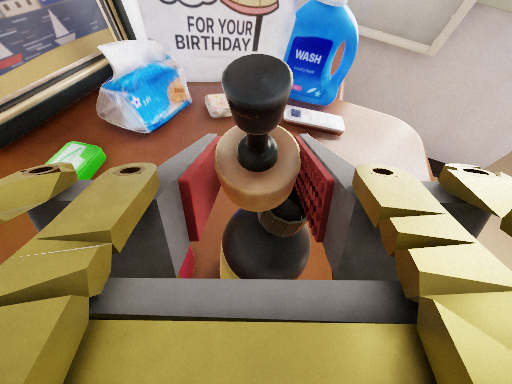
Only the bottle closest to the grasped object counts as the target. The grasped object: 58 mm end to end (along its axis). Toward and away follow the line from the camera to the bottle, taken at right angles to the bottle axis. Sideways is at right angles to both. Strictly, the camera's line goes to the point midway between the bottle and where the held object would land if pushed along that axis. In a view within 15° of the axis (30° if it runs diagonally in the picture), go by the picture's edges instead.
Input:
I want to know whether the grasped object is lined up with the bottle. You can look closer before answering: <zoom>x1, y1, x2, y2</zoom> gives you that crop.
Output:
<zoom>70, 10, 370, 310</zoom>
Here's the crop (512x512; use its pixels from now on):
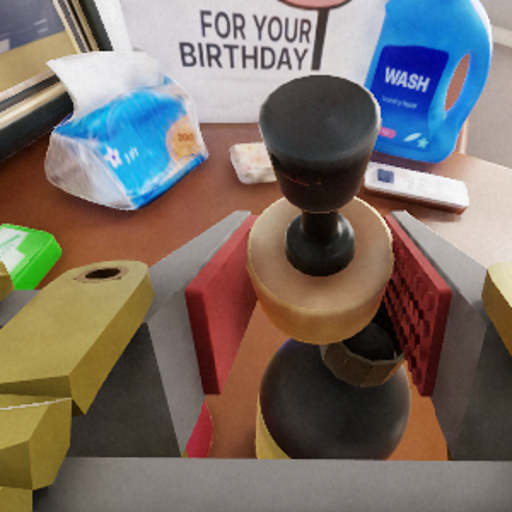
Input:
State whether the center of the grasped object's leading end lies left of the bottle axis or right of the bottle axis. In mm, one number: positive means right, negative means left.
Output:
-20
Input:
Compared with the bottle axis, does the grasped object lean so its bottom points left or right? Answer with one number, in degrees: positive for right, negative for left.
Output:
5
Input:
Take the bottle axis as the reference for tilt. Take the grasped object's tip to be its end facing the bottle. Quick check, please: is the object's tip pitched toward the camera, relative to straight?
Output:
No
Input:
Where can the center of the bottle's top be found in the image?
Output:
(373, 323)
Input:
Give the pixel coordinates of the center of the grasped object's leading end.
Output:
(320, 287)
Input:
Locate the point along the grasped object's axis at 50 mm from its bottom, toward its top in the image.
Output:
(319, 153)
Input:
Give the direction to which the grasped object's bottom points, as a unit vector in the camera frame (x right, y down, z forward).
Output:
[0.01, 0.40, 0.92]
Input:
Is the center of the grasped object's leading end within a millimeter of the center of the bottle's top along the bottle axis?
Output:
No
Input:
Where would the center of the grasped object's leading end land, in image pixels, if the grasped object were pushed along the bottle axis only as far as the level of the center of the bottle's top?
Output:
(312, 314)
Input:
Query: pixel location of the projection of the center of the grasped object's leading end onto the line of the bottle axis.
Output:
(387, 297)
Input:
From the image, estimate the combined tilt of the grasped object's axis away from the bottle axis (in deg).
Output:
15°
